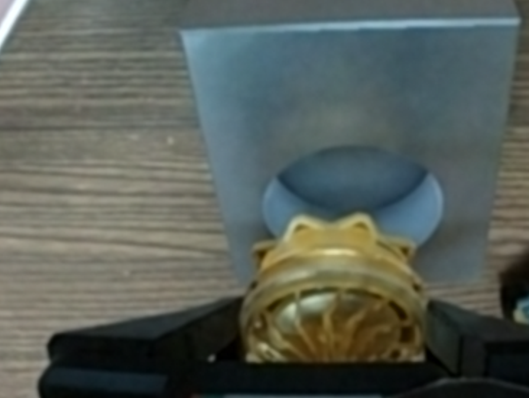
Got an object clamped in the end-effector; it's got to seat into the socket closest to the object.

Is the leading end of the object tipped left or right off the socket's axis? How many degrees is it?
0°

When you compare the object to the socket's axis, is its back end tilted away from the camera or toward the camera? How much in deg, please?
5° toward

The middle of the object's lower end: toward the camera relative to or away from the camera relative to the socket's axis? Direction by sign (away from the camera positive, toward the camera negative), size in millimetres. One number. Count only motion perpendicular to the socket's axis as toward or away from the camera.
10

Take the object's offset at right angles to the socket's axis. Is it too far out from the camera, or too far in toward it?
Too far out from the camera, 10 mm.
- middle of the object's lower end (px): x=335, y=274
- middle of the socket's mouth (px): x=353, y=211
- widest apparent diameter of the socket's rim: 179 px
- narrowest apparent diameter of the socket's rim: 121 px
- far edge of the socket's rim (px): x=353, y=266
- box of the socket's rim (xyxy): [263, 145, 442, 265]
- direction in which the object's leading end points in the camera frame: [-0.01, -0.60, 0.80]
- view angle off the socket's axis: 48°
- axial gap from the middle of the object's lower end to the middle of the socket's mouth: 16 mm
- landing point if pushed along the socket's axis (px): x=335, y=232
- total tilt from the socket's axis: 5°
